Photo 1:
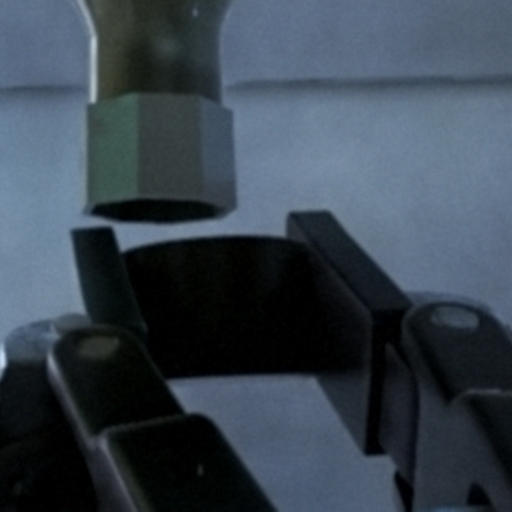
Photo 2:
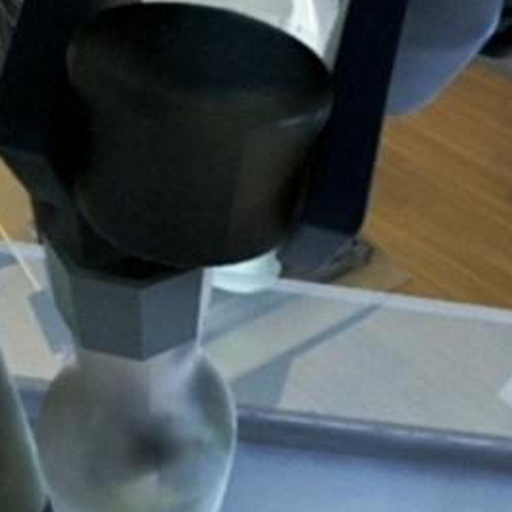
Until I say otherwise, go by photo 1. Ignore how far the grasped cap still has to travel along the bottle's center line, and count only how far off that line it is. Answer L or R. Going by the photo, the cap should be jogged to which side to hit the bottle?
L
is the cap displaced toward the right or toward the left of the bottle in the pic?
toward the right
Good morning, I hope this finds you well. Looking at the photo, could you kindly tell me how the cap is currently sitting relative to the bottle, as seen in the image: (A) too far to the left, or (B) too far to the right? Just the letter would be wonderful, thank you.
B
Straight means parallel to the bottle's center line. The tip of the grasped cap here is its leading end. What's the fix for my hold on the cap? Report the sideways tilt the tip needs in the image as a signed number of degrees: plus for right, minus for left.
3°
